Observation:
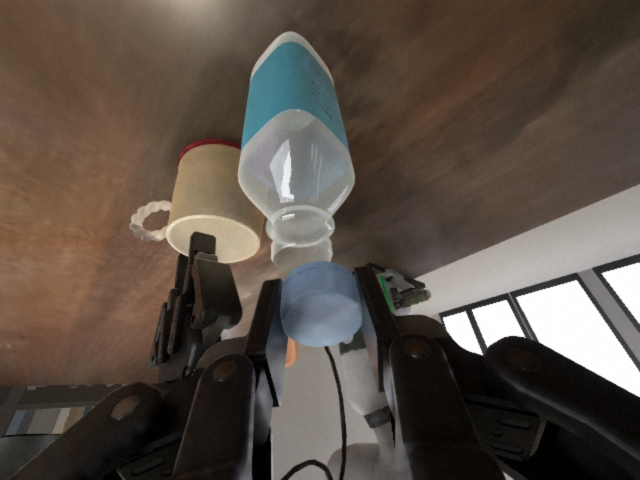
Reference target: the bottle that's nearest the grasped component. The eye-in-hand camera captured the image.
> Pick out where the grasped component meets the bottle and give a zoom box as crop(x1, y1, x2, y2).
crop(220, 210, 390, 380)
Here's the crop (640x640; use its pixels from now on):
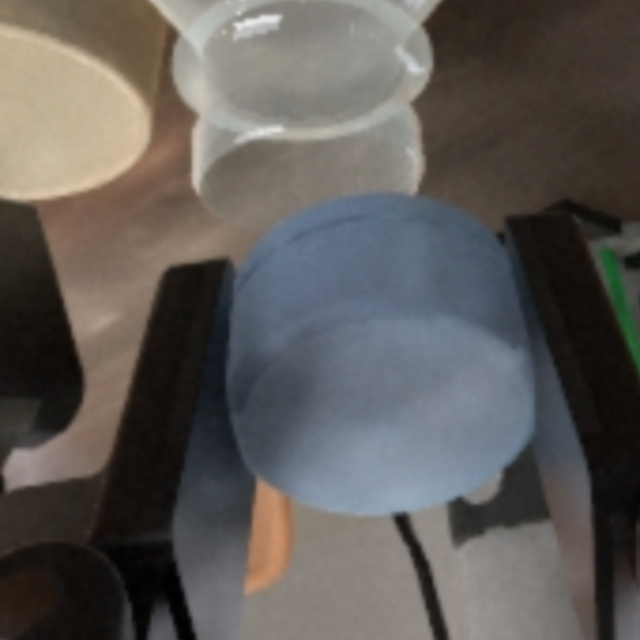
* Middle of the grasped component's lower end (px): (375, 303)
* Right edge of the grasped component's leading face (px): (517, 293)
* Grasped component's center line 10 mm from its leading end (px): (381, 375)
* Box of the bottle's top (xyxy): [193, 122, 424, 235]
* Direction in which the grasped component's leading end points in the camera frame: [-0.07, -0.54, 0.84]
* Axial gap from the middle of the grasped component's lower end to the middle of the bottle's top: 15 mm
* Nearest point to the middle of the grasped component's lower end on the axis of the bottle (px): (316, 308)
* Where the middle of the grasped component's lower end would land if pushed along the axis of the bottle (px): (364, 180)
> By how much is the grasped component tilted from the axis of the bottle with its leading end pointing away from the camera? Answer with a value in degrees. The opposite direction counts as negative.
24
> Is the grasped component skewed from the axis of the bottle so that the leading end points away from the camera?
Yes
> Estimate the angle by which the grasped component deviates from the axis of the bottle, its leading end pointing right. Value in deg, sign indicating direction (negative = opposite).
1
